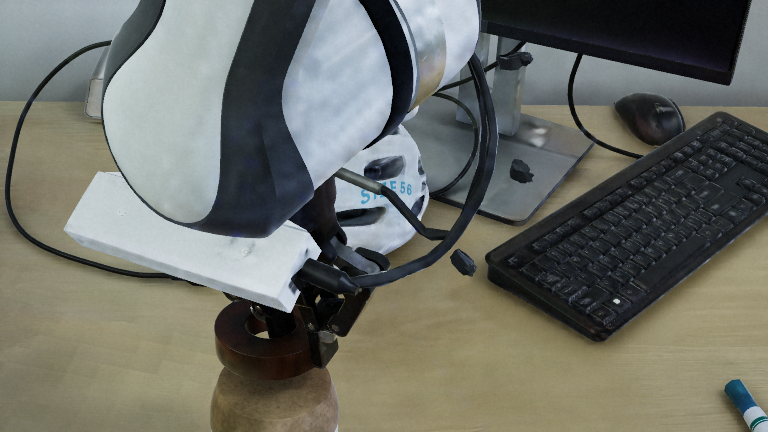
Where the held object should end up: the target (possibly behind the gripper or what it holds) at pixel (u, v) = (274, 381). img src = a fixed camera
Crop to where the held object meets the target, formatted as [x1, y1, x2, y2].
[170, 212, 390, 432]
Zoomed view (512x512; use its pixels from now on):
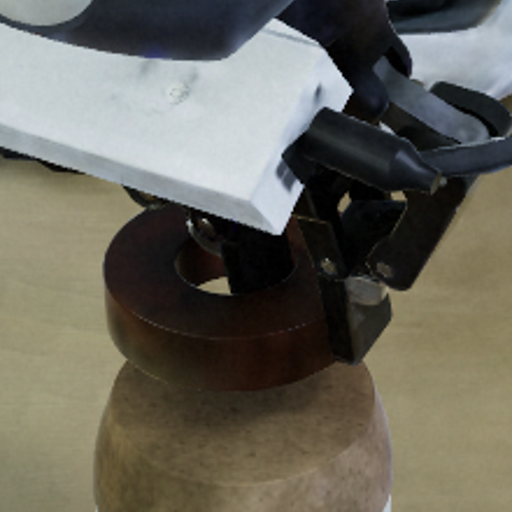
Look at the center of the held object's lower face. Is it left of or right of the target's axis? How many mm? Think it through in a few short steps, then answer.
Leading end at (238, 312), target at (244, 394)
Gap along the axis ≈ 19.6 mm
Pushed straight on, it lands at (238, 364)
Its miss has a component of 5.1 px left
Scale that way ≈ 3.48 px/mm
Offset = 5.1 / 3.48 = 1.5 mm
Final answer: Left, 1.5 mm
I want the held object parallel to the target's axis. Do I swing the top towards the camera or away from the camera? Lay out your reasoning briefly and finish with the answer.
Leading end at (238, 312)
10 mm back along its center line: (237, 283)
If it were straight, that would be at (238, 285)
The difference has a component of 1.4 px away from the camera
At about 2.22 px/mm, that's 1.4 / 2.22 = 0.6 mm
Its top leans asin(0.6 / 10) = 3° that way, so its leading end points towards the camera
Final answer: Towards
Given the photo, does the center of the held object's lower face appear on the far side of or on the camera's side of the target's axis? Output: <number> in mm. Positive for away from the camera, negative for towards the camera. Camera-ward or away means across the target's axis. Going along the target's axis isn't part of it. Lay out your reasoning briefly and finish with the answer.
Leading end at (238, 312), target at (244, 394)
Gap along the axis ≈ 19.6 mm
Pushed straight on, it lands at (238, 364)
Its miss has a component of 30.5 px away from the camera
Scale that way ≈ 2.3 px/mm
Offset = 30.5 / 2.3 = 13.3 mm
Final answer: 13.3
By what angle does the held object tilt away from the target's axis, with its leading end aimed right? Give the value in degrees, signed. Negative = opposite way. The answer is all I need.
2
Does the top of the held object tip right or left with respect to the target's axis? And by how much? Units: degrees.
Left, 2°
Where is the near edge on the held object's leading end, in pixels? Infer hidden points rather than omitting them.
(238, 394)
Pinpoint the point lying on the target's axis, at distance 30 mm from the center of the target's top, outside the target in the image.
(243, 313)
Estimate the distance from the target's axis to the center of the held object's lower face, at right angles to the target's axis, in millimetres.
13.3 mm
